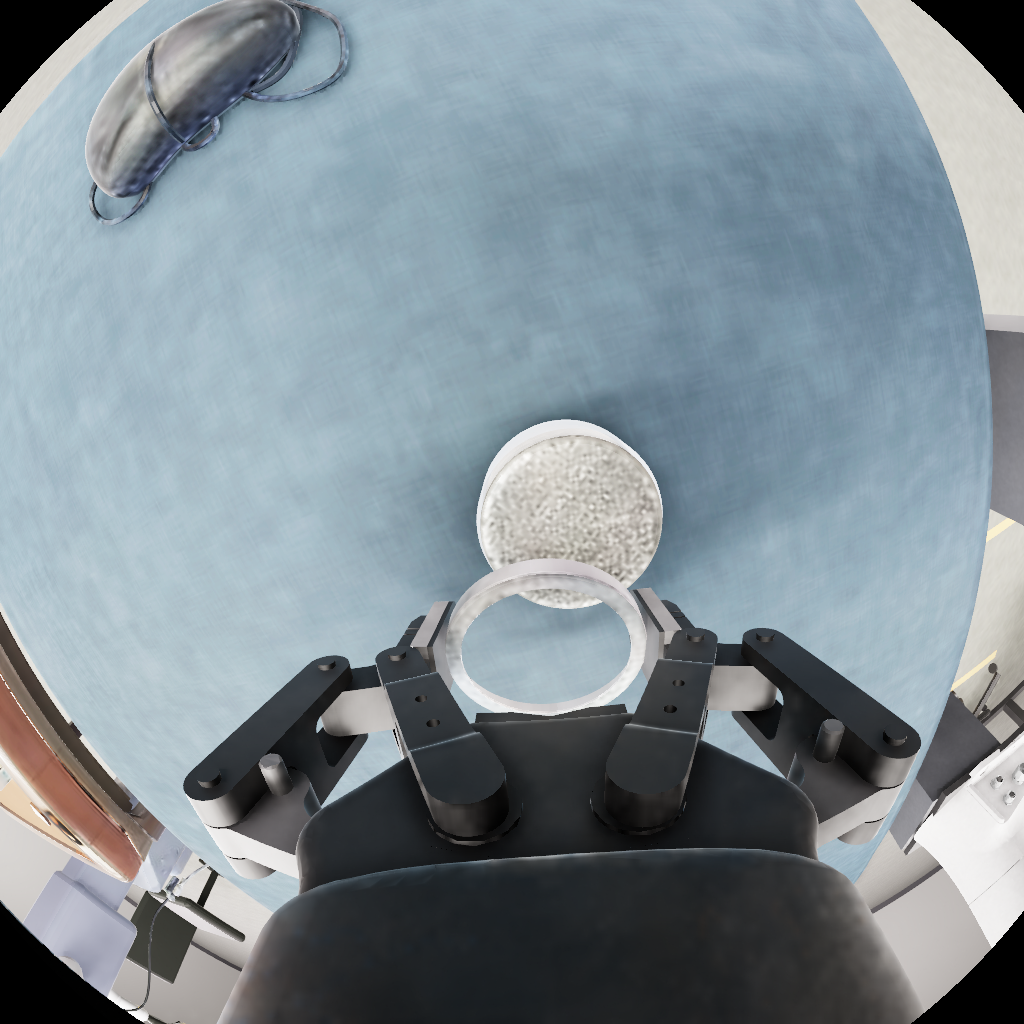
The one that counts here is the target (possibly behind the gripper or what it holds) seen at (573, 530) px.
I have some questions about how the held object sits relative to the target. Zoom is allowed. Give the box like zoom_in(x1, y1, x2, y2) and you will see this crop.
zoom_in(360, 340, 840, 820)
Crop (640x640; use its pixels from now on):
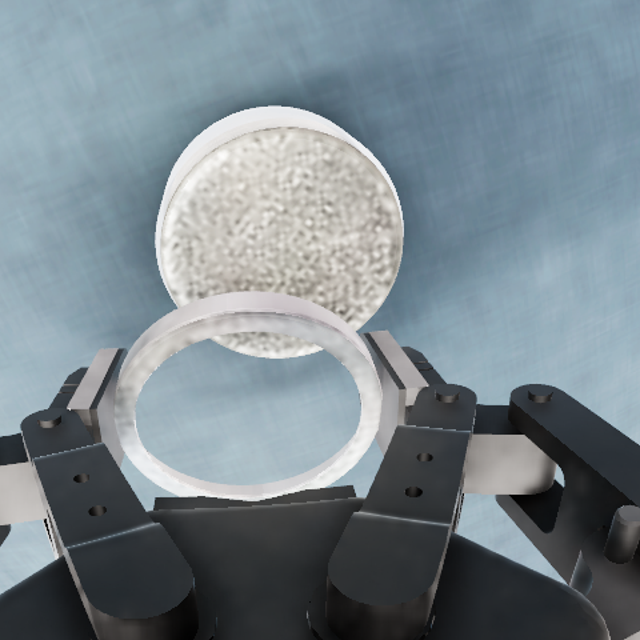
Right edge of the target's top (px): (405, 230)
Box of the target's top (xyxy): [160, 130, 404, 359]
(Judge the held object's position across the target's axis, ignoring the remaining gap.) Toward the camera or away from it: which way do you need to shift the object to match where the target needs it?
Toward
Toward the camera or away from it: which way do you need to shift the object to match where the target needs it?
Toward
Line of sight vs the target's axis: 22 deg
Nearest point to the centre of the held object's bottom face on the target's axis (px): (288, 264)
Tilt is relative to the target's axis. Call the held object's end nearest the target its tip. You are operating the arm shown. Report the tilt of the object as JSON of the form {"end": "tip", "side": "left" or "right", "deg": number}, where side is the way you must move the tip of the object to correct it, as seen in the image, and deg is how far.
{"end": "tip", "side": "left", "deg": 2}
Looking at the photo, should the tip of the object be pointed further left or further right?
It should be pointed further left.
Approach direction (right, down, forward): [0.01, -0.32, 0.95]
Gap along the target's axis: 6.6 mm
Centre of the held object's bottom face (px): (247, 402)
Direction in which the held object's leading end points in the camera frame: [0.02, -0.41, 0.91]
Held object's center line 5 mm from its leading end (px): (248, 416)
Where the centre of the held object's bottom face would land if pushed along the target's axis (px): (246, 387)
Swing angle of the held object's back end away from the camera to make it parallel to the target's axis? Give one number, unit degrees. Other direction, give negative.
-5
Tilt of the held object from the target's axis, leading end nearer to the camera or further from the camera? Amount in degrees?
5 deg nearer
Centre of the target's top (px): (285, 253)
